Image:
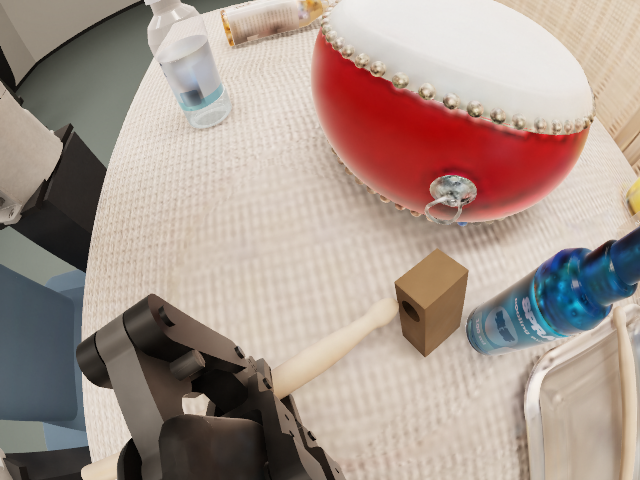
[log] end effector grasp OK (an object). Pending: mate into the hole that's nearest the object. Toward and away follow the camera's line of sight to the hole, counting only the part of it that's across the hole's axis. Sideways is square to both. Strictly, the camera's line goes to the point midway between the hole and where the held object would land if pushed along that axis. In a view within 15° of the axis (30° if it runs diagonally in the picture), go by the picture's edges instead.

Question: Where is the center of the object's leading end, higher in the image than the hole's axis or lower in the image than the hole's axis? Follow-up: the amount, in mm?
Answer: 9.1 mm higher

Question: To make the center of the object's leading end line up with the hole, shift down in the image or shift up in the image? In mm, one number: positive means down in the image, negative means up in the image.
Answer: +9.1

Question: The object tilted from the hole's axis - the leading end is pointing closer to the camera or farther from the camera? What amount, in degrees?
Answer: 1° farther

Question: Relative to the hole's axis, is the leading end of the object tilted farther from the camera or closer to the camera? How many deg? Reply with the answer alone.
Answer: 1° farther

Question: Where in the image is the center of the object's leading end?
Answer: (396, 301)

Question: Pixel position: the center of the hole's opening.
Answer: (410, 311)

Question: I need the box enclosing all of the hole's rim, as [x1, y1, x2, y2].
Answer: [402, 300, 419, 322]

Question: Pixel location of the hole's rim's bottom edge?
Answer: (418, 321)

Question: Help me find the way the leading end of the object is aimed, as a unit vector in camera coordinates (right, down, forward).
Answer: [0.82, -0.53, 0.22]

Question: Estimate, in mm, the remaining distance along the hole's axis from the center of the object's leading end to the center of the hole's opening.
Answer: 2.5 mm

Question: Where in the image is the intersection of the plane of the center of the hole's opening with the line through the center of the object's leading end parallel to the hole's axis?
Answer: (399, 299)
